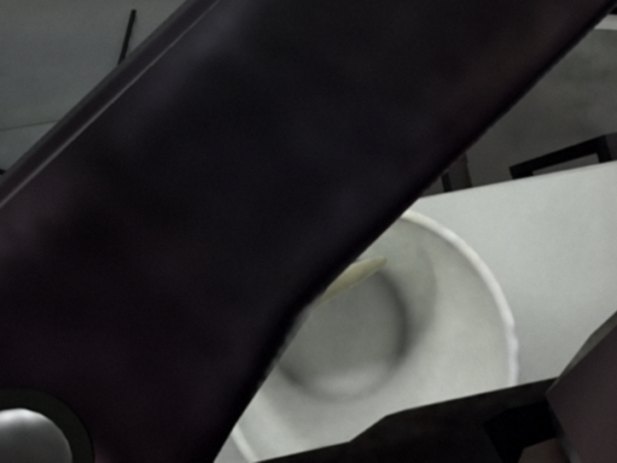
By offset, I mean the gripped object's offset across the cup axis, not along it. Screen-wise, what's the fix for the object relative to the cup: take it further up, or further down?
Take it further down on the screen.

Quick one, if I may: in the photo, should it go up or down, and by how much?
Down, 27.9 mm

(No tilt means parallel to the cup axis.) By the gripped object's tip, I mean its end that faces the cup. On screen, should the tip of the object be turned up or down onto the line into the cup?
down

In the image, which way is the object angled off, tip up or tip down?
Tip up

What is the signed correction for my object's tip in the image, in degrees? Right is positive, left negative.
-22°

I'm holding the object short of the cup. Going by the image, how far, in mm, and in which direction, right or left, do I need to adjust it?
3.5 mm, left

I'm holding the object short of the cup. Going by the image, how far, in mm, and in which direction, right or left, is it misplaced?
3.5 mm, right
